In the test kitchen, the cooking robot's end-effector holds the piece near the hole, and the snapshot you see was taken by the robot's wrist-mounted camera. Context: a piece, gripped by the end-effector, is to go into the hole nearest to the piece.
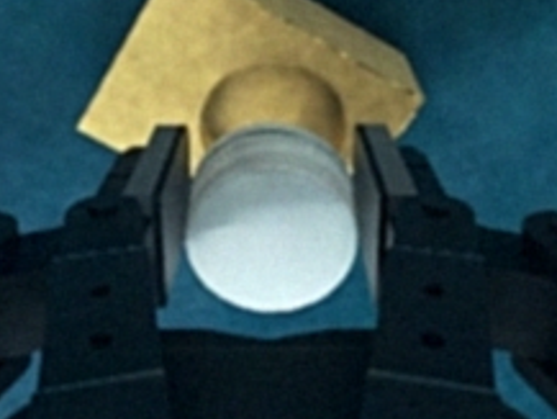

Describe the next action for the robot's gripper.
It's lined up and straight, so guide it straight in.
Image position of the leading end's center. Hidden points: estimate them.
[271, 195]
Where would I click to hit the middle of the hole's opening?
[272, 127]
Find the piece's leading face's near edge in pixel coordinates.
[272, 121]
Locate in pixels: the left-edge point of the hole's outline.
[198, 126]
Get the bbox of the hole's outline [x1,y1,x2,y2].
[199, 59, 345, 191]
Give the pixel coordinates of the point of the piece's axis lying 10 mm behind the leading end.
[271, 220]
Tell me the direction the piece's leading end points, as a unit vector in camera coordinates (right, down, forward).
[0.00, -0.36, 0.93]
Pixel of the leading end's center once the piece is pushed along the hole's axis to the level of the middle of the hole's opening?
[272, 126]
